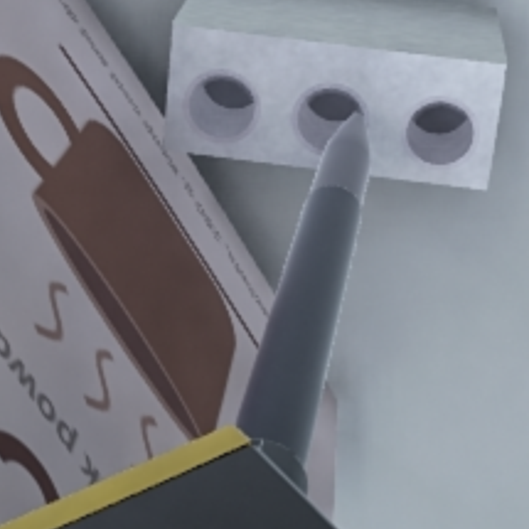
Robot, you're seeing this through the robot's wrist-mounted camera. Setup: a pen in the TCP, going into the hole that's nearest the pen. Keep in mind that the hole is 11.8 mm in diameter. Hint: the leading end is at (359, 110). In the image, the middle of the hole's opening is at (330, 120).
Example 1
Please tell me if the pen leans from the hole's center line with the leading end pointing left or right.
Right
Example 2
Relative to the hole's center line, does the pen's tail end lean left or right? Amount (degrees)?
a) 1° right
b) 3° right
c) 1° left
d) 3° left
d
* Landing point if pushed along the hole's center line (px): (360, 108)
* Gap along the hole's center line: 1.4 mm
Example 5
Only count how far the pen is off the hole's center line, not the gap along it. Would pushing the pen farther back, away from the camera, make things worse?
No
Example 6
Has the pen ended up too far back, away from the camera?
No
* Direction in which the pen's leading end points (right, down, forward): [0.13, -0.35, 0.93]
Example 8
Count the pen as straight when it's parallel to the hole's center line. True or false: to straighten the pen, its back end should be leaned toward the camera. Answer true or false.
true
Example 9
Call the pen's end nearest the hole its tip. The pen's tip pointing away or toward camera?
toward
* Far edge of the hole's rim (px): (325, 151)
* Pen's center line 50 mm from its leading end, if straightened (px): (345, 222)
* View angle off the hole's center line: 19°
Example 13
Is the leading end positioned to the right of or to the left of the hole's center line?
Right
